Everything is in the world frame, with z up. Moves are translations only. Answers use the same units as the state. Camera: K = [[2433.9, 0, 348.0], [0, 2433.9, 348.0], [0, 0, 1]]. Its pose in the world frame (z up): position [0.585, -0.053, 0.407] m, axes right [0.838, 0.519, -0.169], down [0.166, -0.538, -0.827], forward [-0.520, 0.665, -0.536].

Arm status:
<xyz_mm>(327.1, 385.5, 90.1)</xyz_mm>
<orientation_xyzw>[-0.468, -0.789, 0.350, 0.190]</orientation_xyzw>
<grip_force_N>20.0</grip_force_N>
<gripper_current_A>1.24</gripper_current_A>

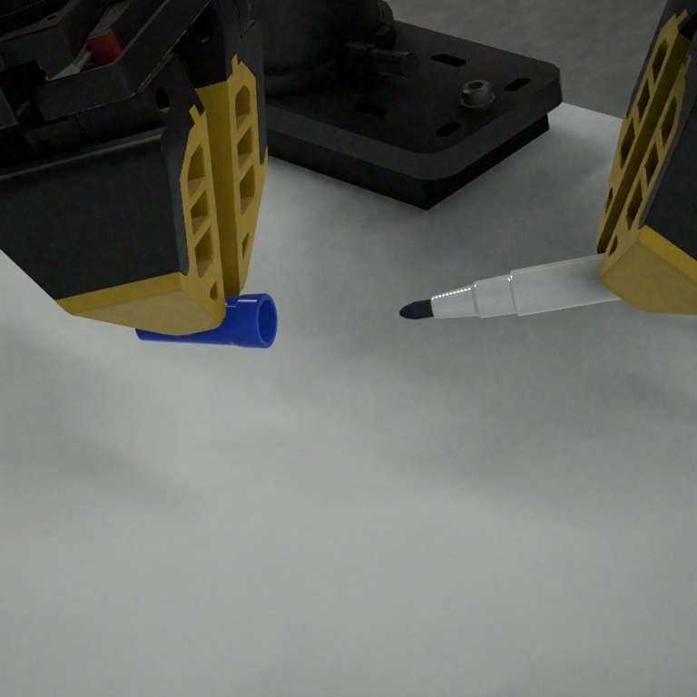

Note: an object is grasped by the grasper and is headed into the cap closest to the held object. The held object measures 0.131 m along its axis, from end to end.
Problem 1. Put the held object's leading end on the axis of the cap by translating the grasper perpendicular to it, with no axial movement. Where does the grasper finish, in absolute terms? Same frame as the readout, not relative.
(328.2, 380.5, 91.4)
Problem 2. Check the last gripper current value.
1.24 A
